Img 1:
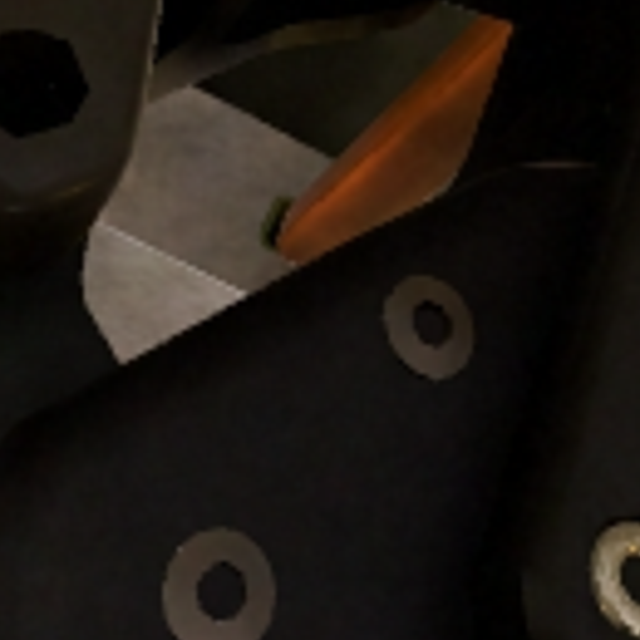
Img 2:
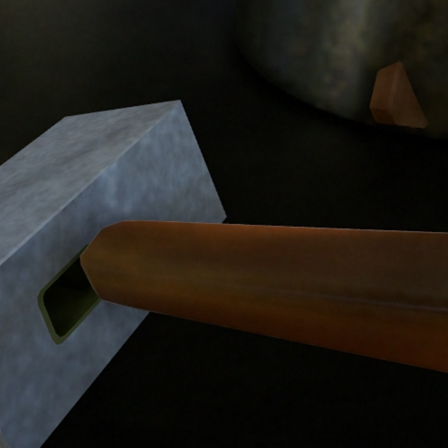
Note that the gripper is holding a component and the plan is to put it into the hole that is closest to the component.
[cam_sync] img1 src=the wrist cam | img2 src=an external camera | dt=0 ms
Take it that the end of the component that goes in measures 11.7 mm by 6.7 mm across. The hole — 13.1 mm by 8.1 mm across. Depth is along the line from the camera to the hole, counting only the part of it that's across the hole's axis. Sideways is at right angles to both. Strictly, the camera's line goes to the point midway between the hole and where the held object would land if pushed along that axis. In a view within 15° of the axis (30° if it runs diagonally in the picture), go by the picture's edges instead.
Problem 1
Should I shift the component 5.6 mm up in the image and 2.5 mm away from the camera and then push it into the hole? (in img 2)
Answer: Not yet. That move goes the wrong way. Turn the component 6° clockwise, as seen from its tail end. Shift the component 5.6 mm down in the image and 2.5 mm away from the camera. Then slide it straight in.
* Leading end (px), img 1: (306, 251)
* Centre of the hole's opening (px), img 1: (312, 240)
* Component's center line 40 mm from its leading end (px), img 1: (442, 110)
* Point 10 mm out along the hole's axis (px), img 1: (342, 210)
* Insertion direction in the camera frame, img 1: [-0.48, 0.54, 0.70]
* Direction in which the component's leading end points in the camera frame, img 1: [-0.48, 0.55, 0.68]
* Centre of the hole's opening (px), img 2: (75, 292)
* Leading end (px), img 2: (96, 257)
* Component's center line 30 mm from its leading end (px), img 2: (302, 283)
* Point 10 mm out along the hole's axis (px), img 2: (124, 301)
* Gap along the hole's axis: 6.1 mm
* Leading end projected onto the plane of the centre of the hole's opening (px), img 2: (67, 254)
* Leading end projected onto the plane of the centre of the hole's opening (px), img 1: (288, 268)
